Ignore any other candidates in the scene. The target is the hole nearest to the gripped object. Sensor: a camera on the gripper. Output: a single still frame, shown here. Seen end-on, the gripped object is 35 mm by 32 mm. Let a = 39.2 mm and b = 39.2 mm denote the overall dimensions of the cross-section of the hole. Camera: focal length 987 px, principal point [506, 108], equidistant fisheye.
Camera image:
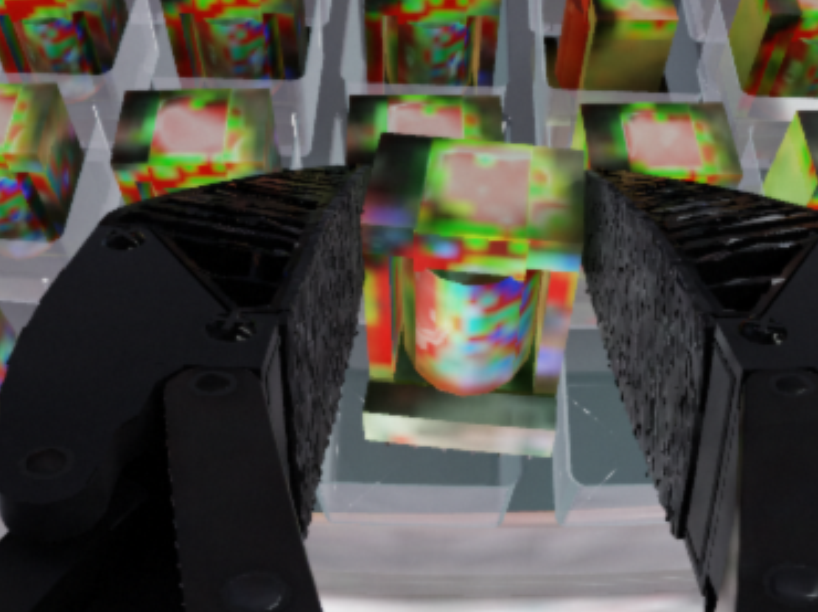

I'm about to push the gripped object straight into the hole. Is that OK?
No. Swing the gripped object's tail end 9 degrees towards the camera, pivoting on its lower end. Twist it 6 degrees counterclockwise, as seen from its tail end. Shift the gripped object 9.5 mm left. Then push it straight in.

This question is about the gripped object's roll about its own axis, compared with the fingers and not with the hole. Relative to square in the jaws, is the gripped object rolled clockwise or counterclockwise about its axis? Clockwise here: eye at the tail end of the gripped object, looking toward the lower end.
Clockwise

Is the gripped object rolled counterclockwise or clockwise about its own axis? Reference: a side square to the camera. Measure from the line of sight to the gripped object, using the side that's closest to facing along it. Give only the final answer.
Clockwise
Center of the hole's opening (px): [414, 386]
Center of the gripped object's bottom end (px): [465, 382]
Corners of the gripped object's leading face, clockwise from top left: [407, 311], [538, 323], [530, 459], [385, 445]
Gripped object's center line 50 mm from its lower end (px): [476, 195]
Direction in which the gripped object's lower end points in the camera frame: [-0.06, 0.76, 0.64]
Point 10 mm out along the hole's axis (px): [414, 363]
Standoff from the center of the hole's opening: 3.8 mm
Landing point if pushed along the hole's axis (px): [464, 390]
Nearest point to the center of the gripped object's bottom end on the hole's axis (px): [414, 377]
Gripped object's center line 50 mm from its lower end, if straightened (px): [480, 236]
